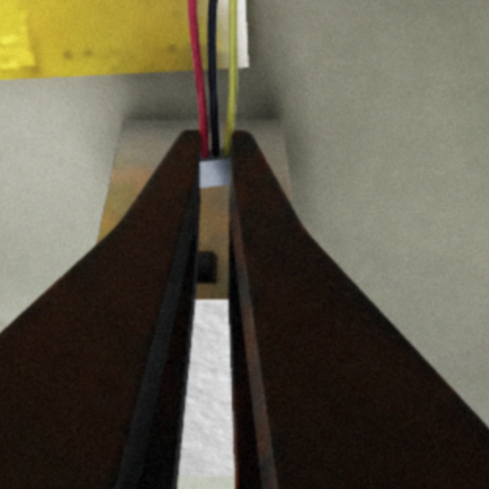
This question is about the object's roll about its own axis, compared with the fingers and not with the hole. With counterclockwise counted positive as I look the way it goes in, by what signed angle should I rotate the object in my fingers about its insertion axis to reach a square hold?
-11°
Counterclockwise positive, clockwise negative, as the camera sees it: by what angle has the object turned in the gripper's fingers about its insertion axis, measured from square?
11°
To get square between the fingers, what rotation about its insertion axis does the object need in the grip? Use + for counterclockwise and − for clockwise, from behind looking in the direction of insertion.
-11°
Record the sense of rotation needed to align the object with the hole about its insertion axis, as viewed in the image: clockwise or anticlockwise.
clockwise
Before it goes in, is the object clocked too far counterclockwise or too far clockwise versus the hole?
counterclockwise
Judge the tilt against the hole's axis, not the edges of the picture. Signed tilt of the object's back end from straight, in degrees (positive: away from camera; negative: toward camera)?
-5°
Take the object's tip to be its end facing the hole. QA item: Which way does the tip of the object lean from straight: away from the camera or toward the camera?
The tip leans 5° away from the camera.
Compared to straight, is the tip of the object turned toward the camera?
No
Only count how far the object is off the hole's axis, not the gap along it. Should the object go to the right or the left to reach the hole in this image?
The left
